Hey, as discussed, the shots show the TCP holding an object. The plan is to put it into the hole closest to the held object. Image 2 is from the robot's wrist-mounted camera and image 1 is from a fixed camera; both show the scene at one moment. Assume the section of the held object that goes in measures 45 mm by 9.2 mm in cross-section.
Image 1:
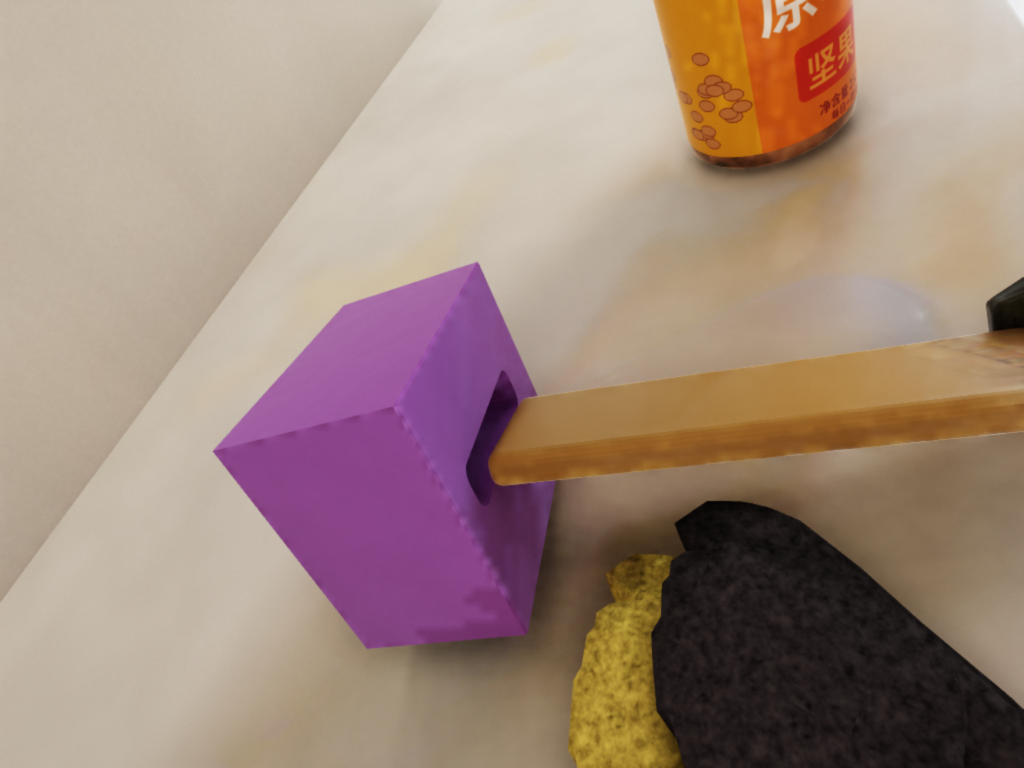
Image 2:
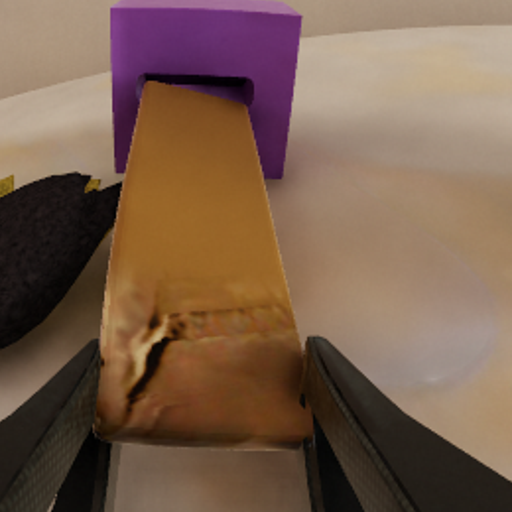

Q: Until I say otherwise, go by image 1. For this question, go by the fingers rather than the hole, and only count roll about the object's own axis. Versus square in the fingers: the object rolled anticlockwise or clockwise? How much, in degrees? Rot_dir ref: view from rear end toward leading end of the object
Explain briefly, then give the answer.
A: Across its leading end, its midline runs from (503, 425) to (509, 451)
Square in the fingers, that would run from (502, 427) to (510, 449)
So it's rolled about 17° clockwise
So: Clockwise, 17°

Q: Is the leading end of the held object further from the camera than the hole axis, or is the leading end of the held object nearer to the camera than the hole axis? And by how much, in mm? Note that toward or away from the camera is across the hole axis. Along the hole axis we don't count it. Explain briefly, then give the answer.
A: Image 1: leading end at (506, 438), hole at (495, 432)
Image 2: leading end at (195, 98), hole at (195, 90)
Let g be the gap along the axis, d the offset away from image 1's camera, and s the offset downward in image 1
s ≈ 2.4 mm
In image 1 it looks 2.7 mm out along the axis: 0.92 g + 0.39 d = 2.7
In image 2 it looks 0.1 mm across the axis (right is positive): 0.83 d - 0.56 s = 0.1
Solving: g = 2.2 mm, d = 1.7 mm
So: Further, 1.7 mm

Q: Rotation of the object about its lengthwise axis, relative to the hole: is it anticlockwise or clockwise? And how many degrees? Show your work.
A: Across its leading end, its midline runs from (503, 425) to (509, 451)
Matched to the hole, that would run from (502, 426) to (510, 449)
So it's rolled about 14° clockwise
So: Clockwise, 14°

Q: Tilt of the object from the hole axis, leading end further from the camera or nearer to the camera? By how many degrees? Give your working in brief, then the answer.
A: If it were straight, the object would be seen about 68° from end-on
It's seen about 73° from end-on
Its rear end leans 73 - 68 = 5° further from the camera, so its leading end points nearer to the camera
So: Nearer, 5°

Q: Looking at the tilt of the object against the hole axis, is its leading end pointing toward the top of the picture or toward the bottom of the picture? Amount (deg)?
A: Up, 5°

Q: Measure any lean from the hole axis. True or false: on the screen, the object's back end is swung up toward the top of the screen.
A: False

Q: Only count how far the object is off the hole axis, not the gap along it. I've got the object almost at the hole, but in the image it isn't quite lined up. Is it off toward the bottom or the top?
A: bottom

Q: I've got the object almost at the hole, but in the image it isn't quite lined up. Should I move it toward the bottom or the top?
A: top

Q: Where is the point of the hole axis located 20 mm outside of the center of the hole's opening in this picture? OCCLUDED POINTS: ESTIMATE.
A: (562, 417)

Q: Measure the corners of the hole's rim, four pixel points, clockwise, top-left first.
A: (502, 365), (519, 401), (485, 513), (463, 472)

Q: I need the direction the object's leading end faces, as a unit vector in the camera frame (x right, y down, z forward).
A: [-0.95, 0.14, 0.27]

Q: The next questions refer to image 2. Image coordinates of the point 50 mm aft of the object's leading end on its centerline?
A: (198, 161)

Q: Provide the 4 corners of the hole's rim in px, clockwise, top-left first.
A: (136, 73), (255, 77), (252, 108), (136, 104)

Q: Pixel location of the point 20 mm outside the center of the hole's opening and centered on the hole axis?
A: (194, 105)

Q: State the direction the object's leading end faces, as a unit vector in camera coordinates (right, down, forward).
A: [-0.04, -0.67, 0.74]

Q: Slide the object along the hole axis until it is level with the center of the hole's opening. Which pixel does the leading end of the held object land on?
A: (195, 97)

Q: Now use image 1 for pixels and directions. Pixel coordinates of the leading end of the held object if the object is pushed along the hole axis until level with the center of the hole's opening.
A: (499, 439)

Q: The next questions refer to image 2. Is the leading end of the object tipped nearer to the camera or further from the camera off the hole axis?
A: Nearer

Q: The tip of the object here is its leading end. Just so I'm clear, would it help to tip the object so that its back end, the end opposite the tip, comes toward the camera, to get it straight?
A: Yes
